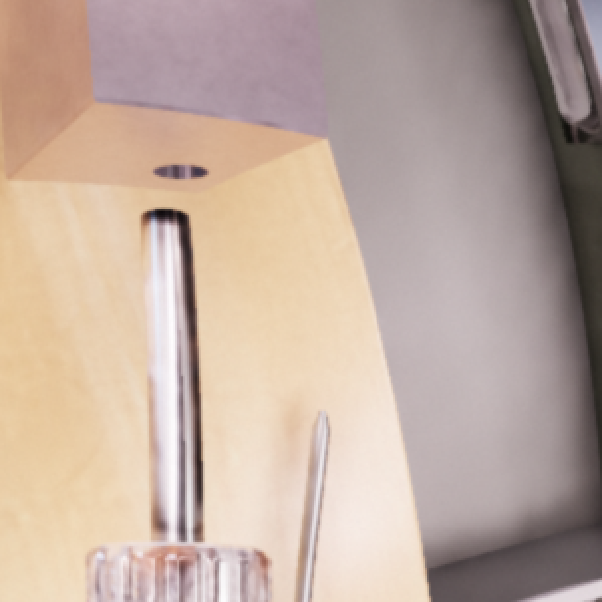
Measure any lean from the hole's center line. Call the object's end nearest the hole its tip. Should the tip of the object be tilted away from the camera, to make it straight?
No

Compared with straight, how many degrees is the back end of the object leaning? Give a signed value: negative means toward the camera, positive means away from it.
-10.5°

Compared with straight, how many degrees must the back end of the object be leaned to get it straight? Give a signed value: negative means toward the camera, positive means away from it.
+10.5°

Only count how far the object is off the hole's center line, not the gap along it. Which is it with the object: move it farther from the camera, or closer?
Move it farther from the camera, 2.2 mm.

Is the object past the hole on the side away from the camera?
No

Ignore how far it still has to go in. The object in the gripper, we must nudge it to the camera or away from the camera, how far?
Away from the camera, 2.2 mm.

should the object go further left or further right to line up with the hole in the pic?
further right

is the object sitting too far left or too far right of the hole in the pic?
too far left
